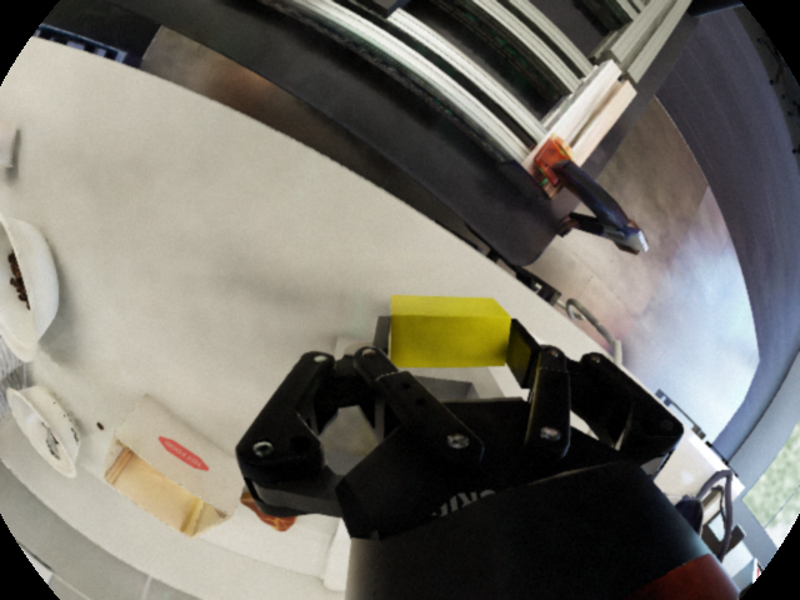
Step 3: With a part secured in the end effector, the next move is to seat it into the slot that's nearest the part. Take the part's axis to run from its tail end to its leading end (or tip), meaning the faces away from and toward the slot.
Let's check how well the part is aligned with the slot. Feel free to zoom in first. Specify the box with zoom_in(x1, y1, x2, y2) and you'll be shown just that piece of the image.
zoom_in(330, 260, 560, 490)
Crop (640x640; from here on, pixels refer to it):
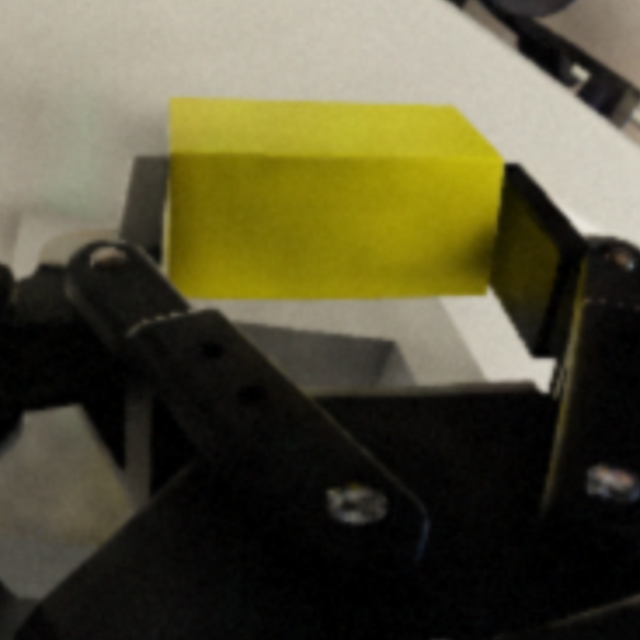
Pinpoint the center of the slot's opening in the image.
[284, 366]
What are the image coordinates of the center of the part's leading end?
[320, 263]
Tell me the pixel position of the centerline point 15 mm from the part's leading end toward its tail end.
[328, 195]
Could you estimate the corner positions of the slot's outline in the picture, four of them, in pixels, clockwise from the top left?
[136, 307], [397, 340], [436, 423], [141, 395]
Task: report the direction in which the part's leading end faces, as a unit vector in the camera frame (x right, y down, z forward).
[-0.04, 0.94, 0.33]
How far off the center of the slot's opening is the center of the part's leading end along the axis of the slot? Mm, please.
26.2 mm
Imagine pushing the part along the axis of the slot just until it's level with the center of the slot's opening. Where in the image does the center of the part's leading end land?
[284, 366]
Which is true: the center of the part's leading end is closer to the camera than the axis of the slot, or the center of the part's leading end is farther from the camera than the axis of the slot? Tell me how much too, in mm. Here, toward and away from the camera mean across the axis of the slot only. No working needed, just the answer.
0.0 mm
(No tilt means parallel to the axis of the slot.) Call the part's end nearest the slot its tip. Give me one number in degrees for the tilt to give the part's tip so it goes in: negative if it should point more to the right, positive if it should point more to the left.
+11°
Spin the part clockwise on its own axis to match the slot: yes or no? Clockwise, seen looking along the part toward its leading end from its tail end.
no
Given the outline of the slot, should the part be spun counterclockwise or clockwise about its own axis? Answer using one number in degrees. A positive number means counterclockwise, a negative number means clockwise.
4
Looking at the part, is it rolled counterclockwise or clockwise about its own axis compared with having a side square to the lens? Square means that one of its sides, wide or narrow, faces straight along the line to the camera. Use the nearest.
counterclockwise
